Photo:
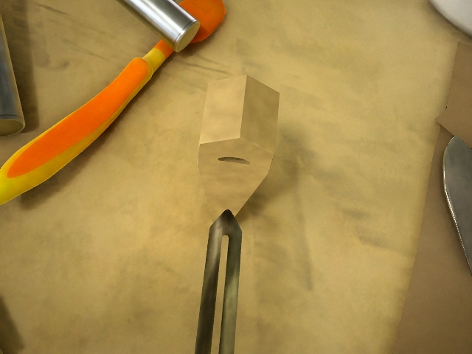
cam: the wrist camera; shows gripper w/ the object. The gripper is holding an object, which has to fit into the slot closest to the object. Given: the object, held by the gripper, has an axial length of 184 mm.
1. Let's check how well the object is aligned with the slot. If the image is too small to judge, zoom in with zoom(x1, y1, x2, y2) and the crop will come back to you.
zoom(170, 140, 370, 340)
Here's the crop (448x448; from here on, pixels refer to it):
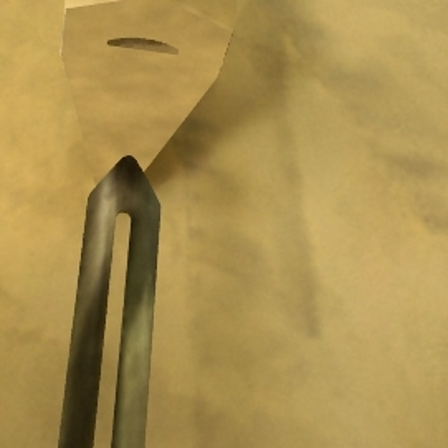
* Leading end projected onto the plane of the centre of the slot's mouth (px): [142, 45]
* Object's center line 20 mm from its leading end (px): [114, 284]
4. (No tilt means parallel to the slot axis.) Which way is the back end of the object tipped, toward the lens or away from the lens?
Toward the lens
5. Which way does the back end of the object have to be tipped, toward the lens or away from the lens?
Away from the lens
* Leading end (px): [129, 156]
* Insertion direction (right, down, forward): [0.10, -0.88, 0.47]
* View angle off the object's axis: 53°
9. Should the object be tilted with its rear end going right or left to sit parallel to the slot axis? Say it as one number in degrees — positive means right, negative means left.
0
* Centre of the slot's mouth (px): [144, 44]
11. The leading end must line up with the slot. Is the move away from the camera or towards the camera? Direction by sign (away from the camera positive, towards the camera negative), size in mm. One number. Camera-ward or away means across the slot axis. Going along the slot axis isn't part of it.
-0.3
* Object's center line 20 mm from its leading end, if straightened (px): [112, 299]
